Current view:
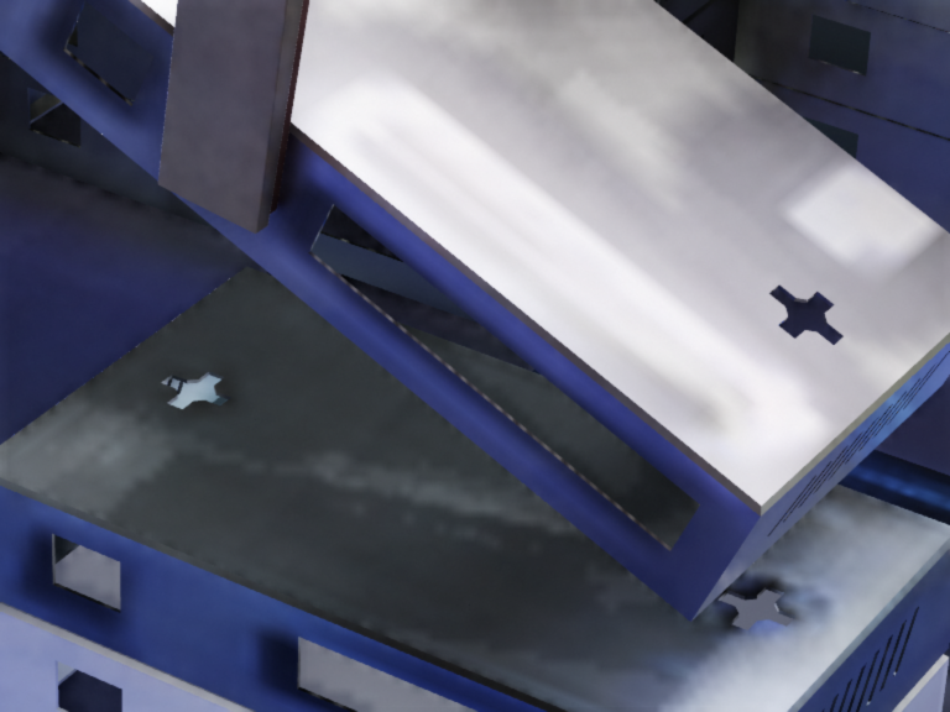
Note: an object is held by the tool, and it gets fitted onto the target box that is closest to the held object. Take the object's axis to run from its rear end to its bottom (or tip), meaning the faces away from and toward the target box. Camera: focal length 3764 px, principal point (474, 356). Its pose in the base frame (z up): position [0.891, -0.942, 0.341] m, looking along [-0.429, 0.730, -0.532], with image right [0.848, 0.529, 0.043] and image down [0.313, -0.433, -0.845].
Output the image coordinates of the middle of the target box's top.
(463, 497)

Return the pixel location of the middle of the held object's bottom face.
(463, 205)

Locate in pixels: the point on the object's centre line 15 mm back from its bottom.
(495, 146)

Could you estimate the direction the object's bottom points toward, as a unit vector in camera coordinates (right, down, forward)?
[-0.37, 0.66, 0.65]

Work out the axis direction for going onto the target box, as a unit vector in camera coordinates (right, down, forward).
[-0.04, 0.85, 0.53]

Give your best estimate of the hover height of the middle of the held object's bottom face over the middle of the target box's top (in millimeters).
66.4

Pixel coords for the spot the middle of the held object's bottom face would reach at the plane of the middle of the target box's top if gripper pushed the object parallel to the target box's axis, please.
(449, 514)

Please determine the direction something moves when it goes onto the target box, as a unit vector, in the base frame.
[0.00, 0.00, -1.00]

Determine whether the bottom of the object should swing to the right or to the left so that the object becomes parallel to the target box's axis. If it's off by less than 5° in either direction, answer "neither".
right

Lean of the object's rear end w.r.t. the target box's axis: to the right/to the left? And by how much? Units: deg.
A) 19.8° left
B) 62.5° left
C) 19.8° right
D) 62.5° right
C

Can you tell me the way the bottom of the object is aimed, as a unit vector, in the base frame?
[-0.39, -0.01, -0.92]

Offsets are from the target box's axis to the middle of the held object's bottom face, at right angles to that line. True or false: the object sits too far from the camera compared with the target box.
False

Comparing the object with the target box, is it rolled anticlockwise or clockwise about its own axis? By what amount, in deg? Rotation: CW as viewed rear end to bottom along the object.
0.8° clockwise

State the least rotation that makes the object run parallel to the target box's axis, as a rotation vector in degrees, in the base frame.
[1, -23, 0]

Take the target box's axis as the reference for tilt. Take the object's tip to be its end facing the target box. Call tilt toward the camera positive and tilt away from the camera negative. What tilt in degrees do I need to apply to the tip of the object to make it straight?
+11.4°

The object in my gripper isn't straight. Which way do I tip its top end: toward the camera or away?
Away from the camera.

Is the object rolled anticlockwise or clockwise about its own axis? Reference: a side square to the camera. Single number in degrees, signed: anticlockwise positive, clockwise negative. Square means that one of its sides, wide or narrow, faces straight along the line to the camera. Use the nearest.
-17.0
